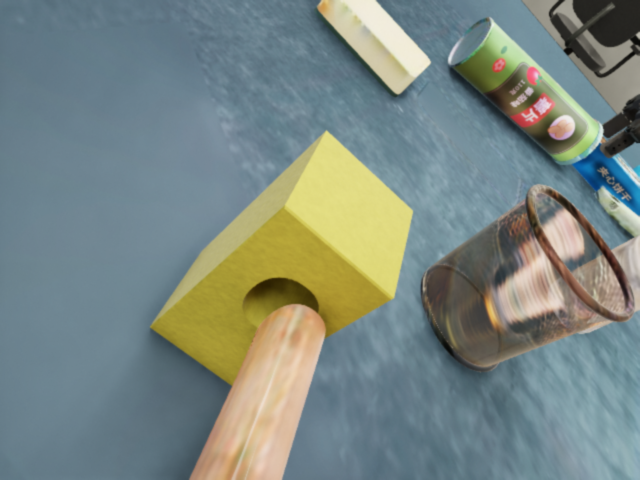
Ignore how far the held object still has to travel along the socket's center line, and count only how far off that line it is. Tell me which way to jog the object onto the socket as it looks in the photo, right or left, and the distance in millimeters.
Left, 7 millimeters

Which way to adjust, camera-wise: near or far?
Near.

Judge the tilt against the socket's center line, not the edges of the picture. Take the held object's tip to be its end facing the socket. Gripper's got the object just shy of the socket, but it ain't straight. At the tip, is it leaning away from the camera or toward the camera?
Away
